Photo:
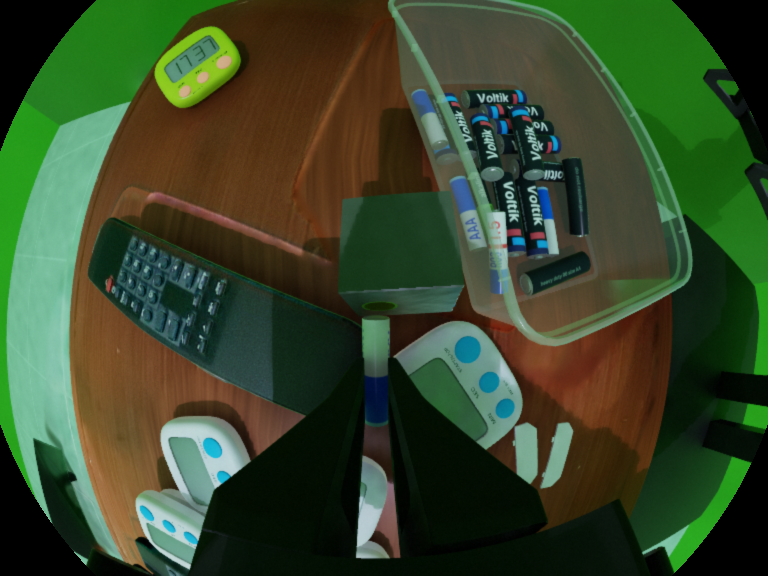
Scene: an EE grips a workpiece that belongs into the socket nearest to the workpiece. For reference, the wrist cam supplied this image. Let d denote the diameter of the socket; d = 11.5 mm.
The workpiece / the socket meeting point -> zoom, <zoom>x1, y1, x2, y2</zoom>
<zoom>310, 260, 460, 410</zoom>
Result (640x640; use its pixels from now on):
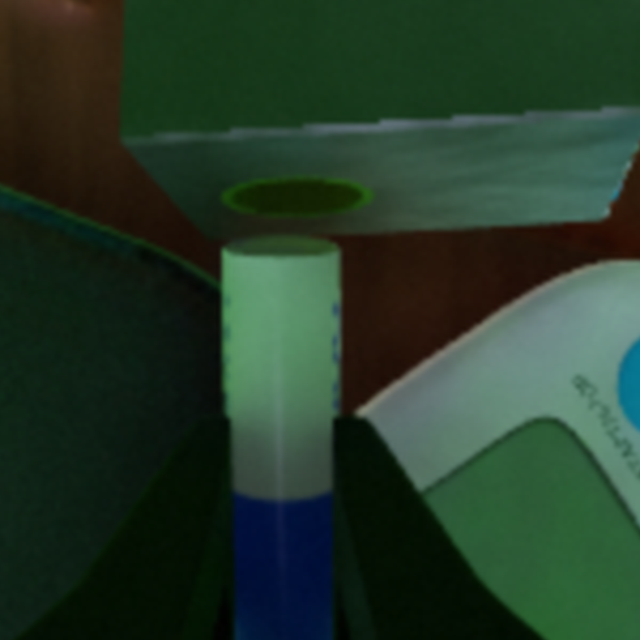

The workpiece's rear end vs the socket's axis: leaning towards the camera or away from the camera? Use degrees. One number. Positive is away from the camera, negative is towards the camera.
21

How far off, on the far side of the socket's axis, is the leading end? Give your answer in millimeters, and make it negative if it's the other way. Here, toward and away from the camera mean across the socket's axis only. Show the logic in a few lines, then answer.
Leading end at [280, 242], socket at [297, 198]
Gap along the axis ≈ 3.6 mm
Pushed straight in, it lands at [280, 203]
Its miss has a component of 5.4 px away from the camera
Scale that way ≈ 2.92 px/mm
Offset = 5.4 / 2.92 = 1.8 mm
Answer: 1.8

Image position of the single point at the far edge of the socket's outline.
[297, 214]

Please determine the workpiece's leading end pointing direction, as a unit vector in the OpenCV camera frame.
[0.00, -1.00, -0.04]

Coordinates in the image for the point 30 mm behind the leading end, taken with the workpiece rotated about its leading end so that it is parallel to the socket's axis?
[286, 587]

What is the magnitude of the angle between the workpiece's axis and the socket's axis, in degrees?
21°
